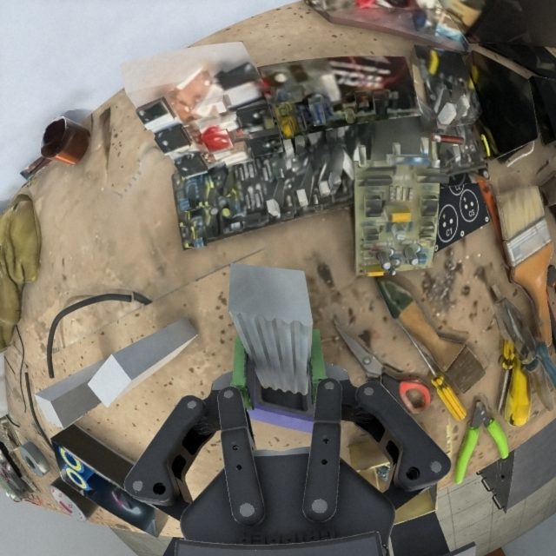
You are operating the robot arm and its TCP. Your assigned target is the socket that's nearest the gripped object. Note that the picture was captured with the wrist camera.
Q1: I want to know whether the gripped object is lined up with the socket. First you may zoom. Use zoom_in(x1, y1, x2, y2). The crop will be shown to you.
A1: zoom_in(180, 200, 440, 460)
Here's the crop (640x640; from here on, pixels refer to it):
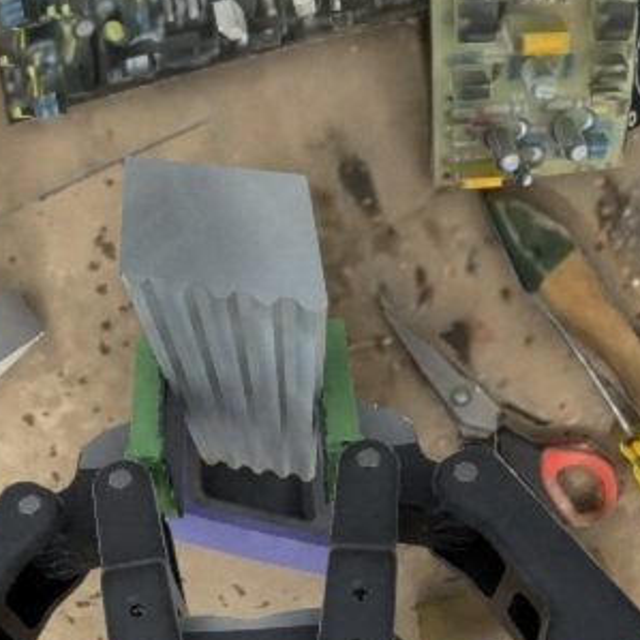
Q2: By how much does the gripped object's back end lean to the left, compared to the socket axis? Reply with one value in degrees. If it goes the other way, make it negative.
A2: +7
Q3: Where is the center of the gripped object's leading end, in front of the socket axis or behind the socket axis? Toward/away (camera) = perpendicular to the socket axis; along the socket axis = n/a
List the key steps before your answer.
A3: Leading end at [253, 430], socket at [254, 468]
Gap along the axis ≈ 7.3 mm
Pushed straight in, it lands at [250, 441]
Its miss has a component of 24.7 px away from the viewer
Scale that way ≈ 2.66 px/mm
Offset = 24.7 / 2.66 = 9.3 mm
Final answer: behind
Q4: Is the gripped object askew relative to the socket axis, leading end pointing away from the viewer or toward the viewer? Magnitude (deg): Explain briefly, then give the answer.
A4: Leading end at [253, 430]
50 mm back along its center line: [241, 366]
If it were straight, that would be at [276, 328]
The difference has a component of 39.8 px toward the viewer
At about 3.03 px/mm, that's 39.8 / 3.03 = 13.1 mm
Its back end leans asin(13.1 / 50) = 15° that way, so its leading end points away from the viewer
Final answer: 15° away
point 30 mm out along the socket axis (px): [267, 417]
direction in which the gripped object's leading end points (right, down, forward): [0.08, 0.62, 0.78]
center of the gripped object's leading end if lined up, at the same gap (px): [257, 456]
